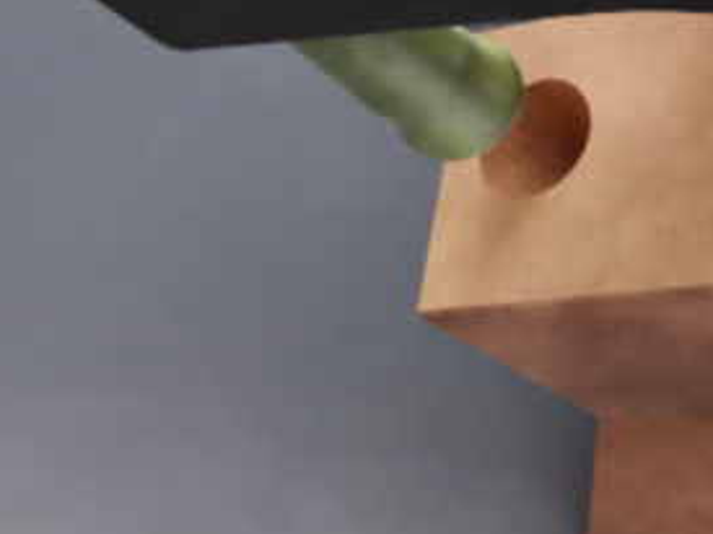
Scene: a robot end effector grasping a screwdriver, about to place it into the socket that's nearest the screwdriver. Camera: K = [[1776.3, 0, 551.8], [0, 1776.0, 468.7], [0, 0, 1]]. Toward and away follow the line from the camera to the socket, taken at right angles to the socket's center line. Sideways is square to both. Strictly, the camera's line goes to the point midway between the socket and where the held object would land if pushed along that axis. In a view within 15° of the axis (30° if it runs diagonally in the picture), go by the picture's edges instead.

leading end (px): [476, 110]
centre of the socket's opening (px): [534, 140]
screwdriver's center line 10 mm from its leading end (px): [402, 53]
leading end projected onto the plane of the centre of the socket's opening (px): [555, 168]
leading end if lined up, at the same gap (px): [454, 81]

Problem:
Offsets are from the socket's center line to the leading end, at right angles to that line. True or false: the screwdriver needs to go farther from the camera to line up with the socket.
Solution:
True

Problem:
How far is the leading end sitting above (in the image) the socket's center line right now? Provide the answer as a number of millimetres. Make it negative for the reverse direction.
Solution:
-1

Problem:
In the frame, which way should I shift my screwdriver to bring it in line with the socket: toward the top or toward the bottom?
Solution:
top
